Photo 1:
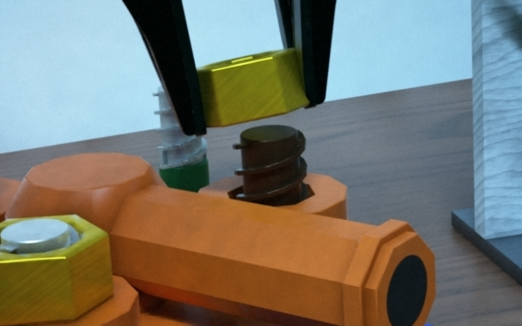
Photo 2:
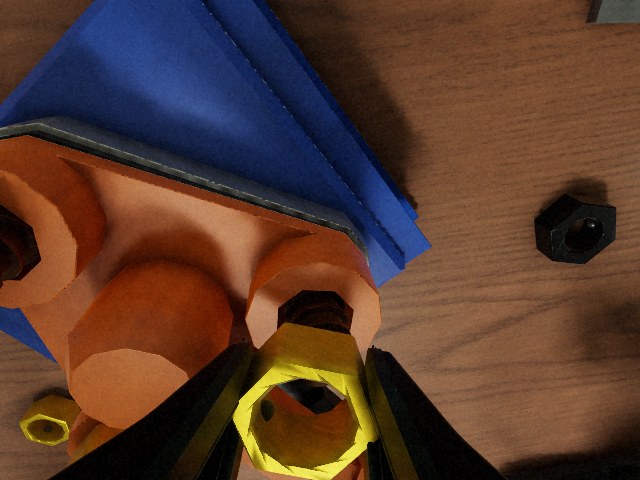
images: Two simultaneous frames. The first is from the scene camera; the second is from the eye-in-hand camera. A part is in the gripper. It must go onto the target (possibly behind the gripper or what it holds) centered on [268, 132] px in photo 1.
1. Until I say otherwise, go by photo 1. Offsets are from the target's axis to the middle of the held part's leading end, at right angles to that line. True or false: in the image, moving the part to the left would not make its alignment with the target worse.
False
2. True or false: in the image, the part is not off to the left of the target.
False
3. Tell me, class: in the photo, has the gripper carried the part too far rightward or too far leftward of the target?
It has carried it too far leftward.
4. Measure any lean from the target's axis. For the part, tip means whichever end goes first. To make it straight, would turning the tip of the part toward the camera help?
No
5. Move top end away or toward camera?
toward
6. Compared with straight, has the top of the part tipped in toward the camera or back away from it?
It has tipped 10 degrees back away from the camera.
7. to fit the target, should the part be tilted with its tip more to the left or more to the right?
left
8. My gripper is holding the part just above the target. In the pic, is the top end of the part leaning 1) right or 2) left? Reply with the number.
2
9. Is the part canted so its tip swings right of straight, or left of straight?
Right
